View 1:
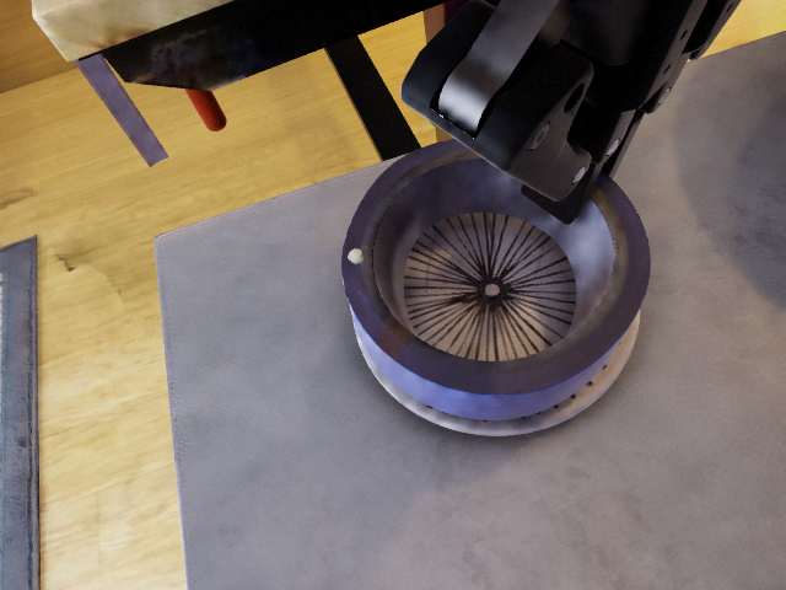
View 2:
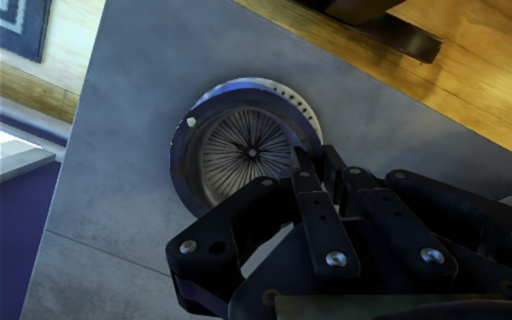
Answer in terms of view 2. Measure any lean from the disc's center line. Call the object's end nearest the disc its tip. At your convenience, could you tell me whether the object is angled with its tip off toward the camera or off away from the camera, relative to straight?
Toward
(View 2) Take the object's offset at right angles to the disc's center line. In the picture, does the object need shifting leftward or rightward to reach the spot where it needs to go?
It needs shifting rightward.
